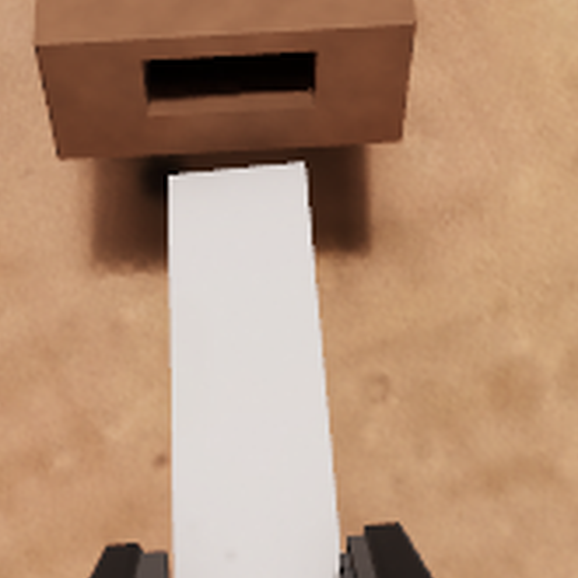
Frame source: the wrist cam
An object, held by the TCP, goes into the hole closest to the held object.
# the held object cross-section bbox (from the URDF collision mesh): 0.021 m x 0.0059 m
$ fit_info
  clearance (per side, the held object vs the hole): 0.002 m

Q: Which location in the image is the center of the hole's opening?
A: [230, 84]
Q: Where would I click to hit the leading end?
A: [237, 183]
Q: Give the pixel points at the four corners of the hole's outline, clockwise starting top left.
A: [141, 60], [317, 50], [315, 107], [147, 116]
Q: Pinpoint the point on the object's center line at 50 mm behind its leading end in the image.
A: [252, 450]
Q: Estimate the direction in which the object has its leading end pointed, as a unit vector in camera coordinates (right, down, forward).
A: [-0.03, -0.88, 0.48]
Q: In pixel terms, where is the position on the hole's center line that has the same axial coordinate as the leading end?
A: [231, 106]
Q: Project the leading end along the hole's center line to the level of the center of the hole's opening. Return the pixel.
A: [236, 162]
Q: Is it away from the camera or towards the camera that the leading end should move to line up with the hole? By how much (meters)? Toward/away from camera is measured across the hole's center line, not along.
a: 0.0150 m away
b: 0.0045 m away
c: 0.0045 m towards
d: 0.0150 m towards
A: d
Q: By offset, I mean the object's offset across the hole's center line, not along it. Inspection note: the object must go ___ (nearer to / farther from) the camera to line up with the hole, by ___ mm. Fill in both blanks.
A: Nearer to, 15.0 mm
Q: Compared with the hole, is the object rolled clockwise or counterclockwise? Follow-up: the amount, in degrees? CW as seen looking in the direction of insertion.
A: counterclockwise, 3°
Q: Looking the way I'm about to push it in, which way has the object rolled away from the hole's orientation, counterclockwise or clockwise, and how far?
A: Counterclockwise, 3°.
